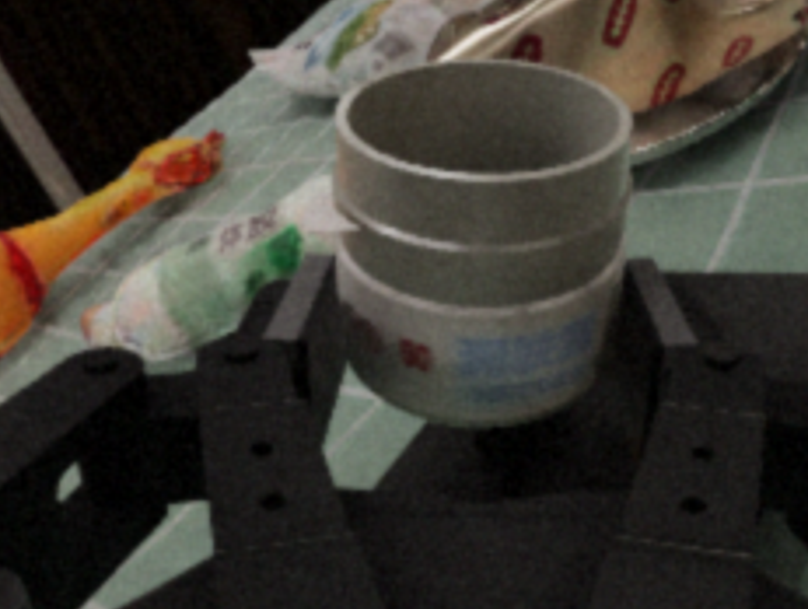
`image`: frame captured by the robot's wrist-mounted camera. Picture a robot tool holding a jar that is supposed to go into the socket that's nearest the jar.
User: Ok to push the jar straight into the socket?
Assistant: No. Tilt the jar's back end 24 deg left and 8 deg away from the camera, pivoting on its bottom. Shift the jar 14.2 mm right and 5.0 mm towards the camera. Then slide it straight in.
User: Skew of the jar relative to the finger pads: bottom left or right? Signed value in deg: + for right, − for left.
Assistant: 0
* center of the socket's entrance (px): (597, 402)
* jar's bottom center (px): (477, 344)
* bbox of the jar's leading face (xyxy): [348, 272, 606, 433]
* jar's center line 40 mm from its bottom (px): (483, 144)
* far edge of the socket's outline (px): (556, 336)
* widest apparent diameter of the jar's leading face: 258 px
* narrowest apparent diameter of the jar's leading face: 161 px
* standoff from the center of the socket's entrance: 21.8 mm
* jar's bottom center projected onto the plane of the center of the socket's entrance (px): (523, 423)
